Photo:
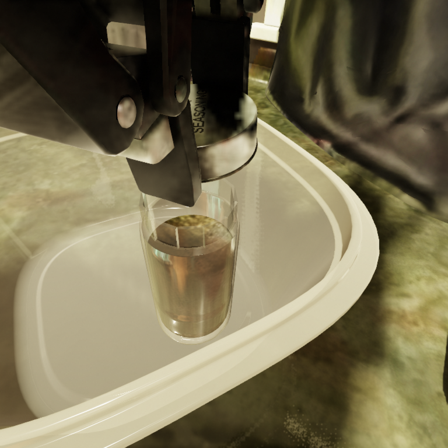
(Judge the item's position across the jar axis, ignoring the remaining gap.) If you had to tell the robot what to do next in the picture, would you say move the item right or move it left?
I'd say move it left.
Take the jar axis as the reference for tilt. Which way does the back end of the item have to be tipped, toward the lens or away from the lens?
Away from the lens
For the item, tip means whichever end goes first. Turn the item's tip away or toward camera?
toward
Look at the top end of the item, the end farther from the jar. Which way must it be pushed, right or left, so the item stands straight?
Right
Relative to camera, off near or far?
Far
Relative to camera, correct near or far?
Near
